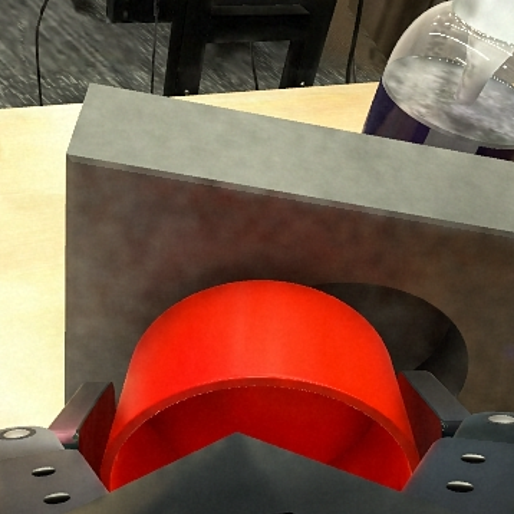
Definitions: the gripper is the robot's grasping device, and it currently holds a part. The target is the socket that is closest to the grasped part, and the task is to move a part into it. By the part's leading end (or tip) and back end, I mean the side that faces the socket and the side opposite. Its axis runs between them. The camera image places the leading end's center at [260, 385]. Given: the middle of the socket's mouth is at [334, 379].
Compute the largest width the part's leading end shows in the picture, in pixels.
259 px
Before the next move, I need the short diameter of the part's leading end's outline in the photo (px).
196 px
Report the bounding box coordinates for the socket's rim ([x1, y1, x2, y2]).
[205, 282, 468, 453]
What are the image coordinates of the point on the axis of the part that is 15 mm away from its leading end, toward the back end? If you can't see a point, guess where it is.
[260, 432]
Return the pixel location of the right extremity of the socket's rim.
[467, 374]
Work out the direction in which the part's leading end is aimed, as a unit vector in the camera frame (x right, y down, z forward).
[0.02, -0.63, 0.77]
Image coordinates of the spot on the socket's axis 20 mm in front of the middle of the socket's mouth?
[340, 448]
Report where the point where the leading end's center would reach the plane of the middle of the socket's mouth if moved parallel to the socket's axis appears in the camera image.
[260, 366]
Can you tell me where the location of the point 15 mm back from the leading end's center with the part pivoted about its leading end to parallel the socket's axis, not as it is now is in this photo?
[259, 439]
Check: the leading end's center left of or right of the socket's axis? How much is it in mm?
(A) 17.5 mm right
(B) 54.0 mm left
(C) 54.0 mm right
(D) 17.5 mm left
D
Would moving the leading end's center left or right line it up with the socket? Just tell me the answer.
Right
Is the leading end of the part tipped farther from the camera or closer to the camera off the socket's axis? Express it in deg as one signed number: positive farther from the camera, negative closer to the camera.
8.8
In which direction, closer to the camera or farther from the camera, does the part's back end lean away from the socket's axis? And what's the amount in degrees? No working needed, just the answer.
Closer, 8.8°
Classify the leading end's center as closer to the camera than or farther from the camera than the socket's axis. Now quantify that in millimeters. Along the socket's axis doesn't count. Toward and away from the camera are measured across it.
Closer, 5.9 mm
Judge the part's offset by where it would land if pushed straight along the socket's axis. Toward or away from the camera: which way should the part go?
Away from the camera
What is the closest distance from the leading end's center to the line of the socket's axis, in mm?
18.4 mm
